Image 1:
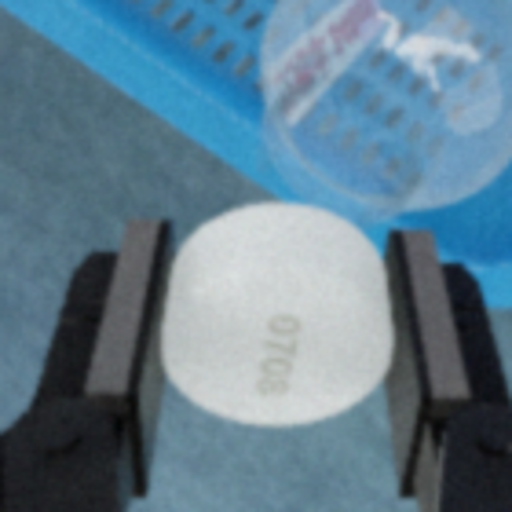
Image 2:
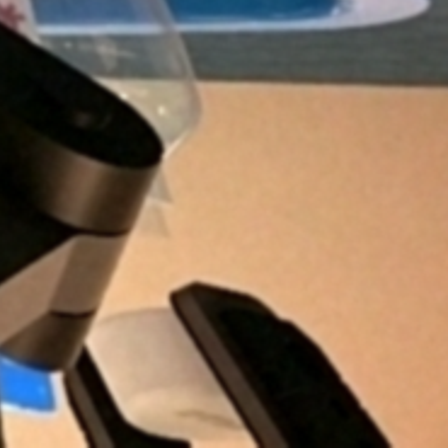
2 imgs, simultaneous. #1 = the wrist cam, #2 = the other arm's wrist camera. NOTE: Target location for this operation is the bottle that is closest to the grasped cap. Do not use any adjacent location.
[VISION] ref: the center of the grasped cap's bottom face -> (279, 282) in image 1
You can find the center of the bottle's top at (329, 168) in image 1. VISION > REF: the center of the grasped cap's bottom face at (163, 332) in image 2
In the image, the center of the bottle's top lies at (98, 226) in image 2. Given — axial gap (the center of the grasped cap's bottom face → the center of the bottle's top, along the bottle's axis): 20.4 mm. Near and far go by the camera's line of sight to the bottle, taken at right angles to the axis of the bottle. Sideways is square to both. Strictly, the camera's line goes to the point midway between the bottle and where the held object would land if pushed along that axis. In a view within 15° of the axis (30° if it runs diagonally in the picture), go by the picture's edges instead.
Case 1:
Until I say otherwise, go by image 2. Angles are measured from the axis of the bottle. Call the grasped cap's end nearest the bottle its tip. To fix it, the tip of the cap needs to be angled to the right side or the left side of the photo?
It needs to be angled to the right side.
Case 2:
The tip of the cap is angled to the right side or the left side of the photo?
It is angled to the left side.
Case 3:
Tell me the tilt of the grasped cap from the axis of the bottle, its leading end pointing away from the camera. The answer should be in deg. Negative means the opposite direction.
17
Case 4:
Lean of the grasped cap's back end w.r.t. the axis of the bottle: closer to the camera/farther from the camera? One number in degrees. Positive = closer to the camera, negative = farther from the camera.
17
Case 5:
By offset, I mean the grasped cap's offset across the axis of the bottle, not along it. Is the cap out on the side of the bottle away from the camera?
Yes
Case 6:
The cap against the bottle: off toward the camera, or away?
away
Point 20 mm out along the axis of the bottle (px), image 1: (282, 232)
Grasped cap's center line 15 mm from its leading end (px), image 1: (278, 349)
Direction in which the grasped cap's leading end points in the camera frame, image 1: [-0.07, -0.60, 0.80]
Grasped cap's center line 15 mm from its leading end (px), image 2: (210, 411)
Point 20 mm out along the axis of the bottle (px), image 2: (122, 320)
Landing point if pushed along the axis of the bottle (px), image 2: (135, 235)
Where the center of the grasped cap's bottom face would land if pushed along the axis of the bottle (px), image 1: (325, 215)
